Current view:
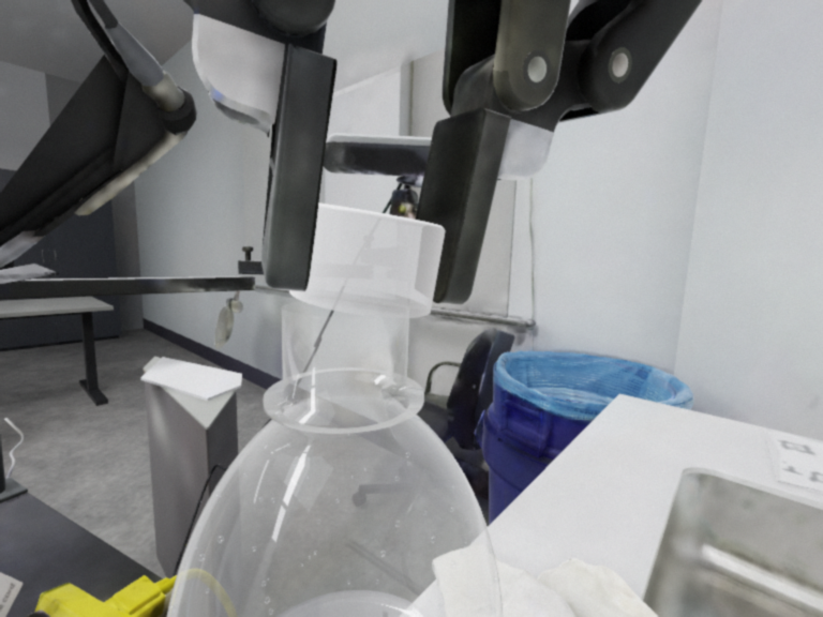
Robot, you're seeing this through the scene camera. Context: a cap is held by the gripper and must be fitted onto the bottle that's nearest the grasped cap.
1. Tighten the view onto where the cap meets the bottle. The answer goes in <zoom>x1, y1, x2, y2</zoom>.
<zoom>240, 160, 530, 450</zoom>
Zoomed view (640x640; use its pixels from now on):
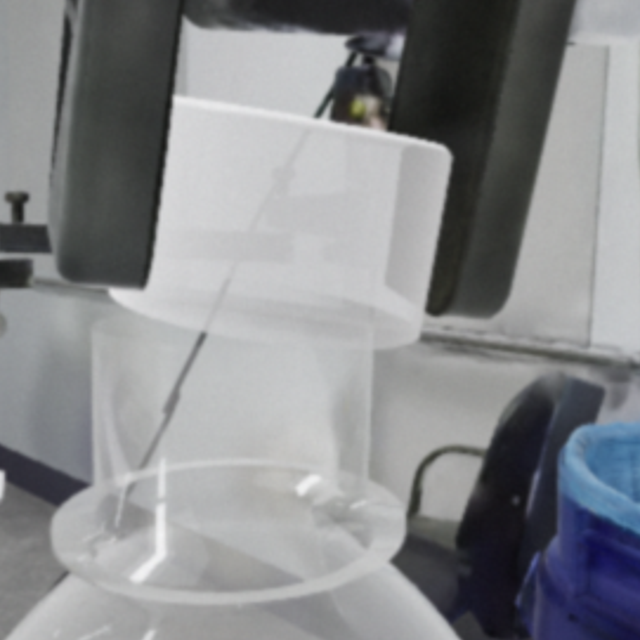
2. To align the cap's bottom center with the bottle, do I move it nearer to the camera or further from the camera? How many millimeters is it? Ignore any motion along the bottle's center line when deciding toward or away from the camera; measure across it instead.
Nearer, 2.5 mm
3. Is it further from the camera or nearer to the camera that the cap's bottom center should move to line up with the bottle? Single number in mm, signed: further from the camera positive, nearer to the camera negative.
-2.5
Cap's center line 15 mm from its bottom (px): (291, 151)
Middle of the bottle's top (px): (234, 504)
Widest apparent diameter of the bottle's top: 356 px
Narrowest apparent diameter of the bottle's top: 125 px
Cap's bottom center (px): (268, 308)
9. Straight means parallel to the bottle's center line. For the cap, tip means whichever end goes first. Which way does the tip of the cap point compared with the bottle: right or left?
Left
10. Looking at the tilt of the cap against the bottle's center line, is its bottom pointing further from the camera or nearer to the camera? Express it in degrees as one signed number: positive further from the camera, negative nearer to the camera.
4.2
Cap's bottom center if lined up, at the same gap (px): (236, 310)
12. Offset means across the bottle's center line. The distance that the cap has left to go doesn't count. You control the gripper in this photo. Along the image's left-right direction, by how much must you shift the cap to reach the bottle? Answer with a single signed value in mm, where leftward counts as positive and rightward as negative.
+3.1 mm
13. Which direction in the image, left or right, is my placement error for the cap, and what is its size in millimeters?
Right, 3.1 mm
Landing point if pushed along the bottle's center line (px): (266, 495)
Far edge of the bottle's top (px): (237, 454)
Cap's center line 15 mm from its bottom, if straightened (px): (271, 149)
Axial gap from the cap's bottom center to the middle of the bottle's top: 18.8 mm
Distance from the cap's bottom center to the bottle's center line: 4.0 mm
